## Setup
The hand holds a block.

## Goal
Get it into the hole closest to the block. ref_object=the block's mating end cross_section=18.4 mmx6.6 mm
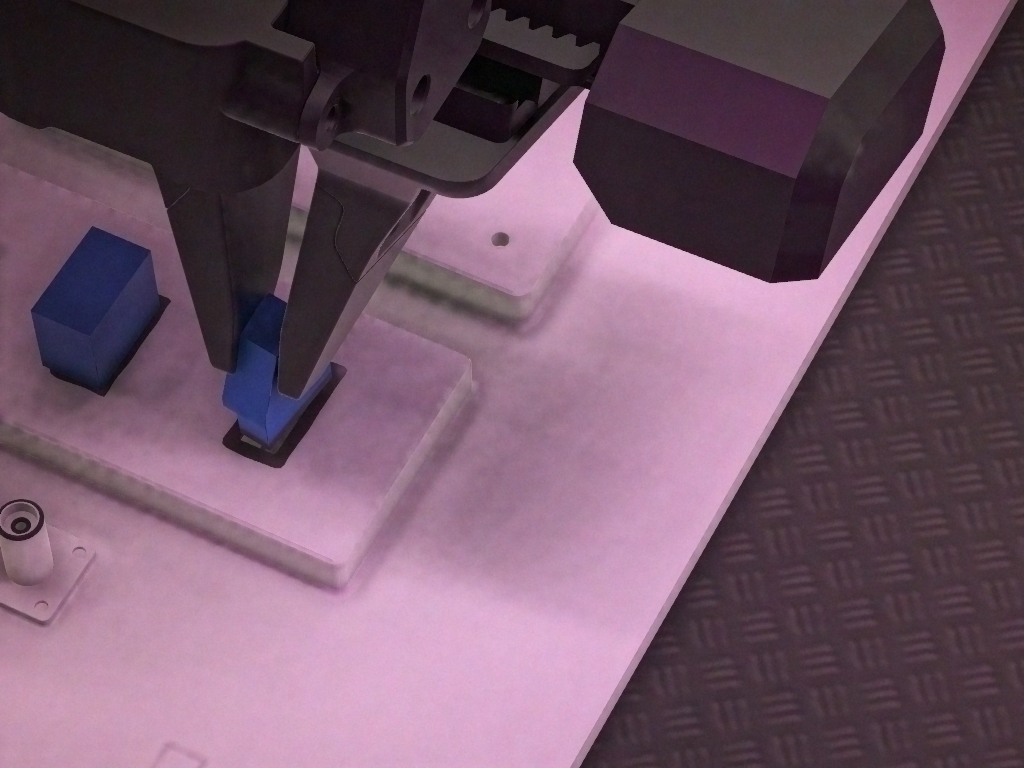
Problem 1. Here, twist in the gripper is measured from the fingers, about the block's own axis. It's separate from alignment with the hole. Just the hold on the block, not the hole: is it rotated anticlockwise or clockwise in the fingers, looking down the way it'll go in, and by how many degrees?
Clockwise, 10°
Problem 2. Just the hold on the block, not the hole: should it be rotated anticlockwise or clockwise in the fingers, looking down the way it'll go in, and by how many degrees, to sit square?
Anticlockwise, 10°
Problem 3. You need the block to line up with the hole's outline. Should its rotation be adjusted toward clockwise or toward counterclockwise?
It should be adjusted toward counterclockwise.
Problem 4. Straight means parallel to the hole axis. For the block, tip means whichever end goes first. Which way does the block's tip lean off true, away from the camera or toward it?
Away
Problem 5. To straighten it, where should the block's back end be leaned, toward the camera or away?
It should be leaned away from the camera.
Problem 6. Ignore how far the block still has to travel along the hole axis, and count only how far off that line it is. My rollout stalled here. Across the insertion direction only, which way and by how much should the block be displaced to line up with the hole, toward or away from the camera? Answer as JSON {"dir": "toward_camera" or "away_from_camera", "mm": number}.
{"dir": "away_from_camera", "mm": 1}
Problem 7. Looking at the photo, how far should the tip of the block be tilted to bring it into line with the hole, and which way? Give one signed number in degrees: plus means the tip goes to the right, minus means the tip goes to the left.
-2°
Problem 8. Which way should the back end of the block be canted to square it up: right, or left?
It should be canted right.
